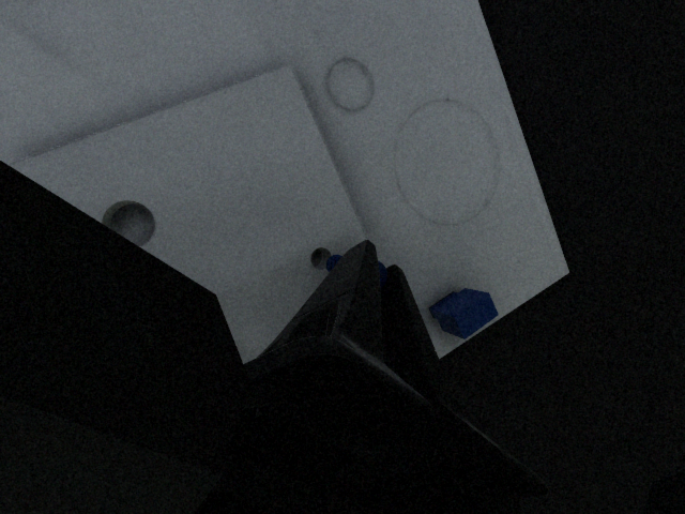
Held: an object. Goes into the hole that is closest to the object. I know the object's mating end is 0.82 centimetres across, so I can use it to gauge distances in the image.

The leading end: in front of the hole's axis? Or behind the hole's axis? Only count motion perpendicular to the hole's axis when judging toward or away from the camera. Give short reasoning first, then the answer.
Leading end at (334, 264), hole at (321, 258)
Gap along the axis ≈ 4.5 mm
Pushed straight in, it lands at (331, 263)
Its miss has a component of 10.4 px away from the viewer
Scale that way ≈ 2.26 px/mm
Offset = 10.4 / 2.26 = 4.6 mm
=> Behind
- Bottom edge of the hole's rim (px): (319, 269)
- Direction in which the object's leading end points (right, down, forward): [-0.51, -0.16, 0.84]
